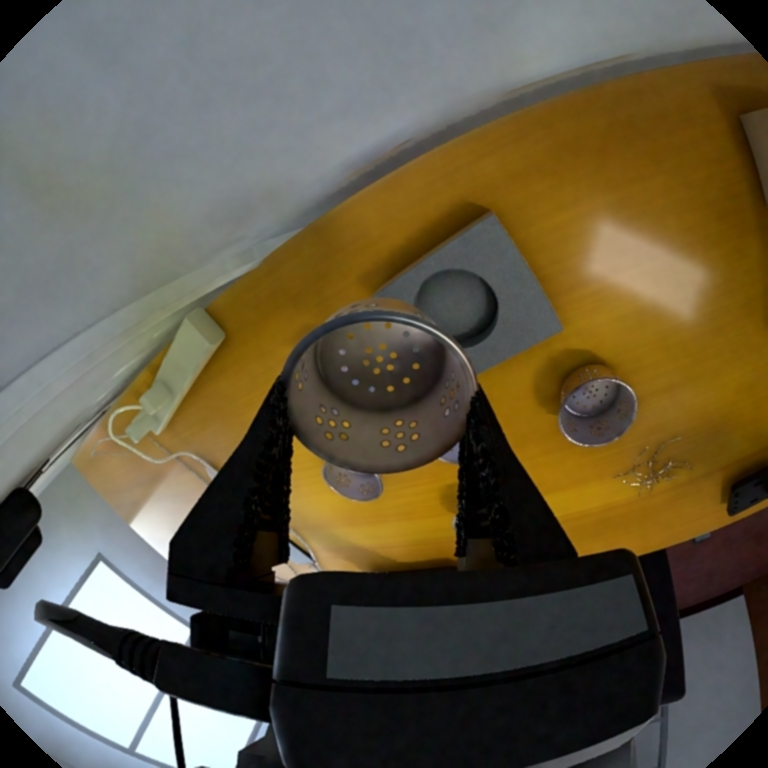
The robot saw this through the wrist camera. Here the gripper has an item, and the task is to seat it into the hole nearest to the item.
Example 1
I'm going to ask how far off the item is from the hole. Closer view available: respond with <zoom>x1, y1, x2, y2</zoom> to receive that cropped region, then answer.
<zoom>260, 170, 560, 470</zoom>
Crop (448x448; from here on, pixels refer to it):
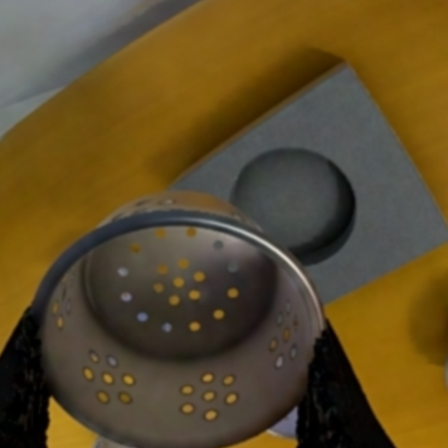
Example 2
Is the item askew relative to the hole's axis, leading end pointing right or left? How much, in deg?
left, 15°
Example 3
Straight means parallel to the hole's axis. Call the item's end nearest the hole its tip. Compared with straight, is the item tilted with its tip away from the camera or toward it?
It's tilted with its tip away from the camera.
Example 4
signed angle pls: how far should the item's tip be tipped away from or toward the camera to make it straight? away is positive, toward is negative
-5°
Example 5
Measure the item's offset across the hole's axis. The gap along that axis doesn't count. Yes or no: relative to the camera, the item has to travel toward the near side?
No
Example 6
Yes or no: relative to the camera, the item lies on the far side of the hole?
No
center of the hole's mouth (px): (292, 209)
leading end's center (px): (178, 281)
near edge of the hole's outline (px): (315, 152)
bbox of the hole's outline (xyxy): [229, 147, 356, 267]
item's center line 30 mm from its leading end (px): (177, 340)
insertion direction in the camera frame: [0.27, -0.54, 0.80]
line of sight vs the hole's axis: 22°
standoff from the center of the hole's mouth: 108.6 mm
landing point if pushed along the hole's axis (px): (240, 174)
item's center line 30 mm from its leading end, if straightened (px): (146, 338)
